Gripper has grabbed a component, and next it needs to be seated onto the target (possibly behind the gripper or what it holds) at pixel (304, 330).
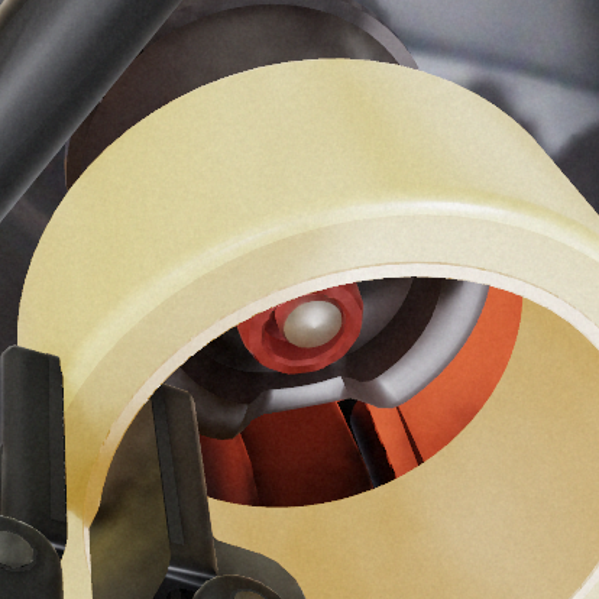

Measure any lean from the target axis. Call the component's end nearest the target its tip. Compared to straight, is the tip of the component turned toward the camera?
No
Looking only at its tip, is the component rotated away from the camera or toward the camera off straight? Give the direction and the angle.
Away from the camera, 8.0°
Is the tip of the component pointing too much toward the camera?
No
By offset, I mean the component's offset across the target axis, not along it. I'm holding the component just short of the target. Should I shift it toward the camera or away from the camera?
I should shift it away from the camera.
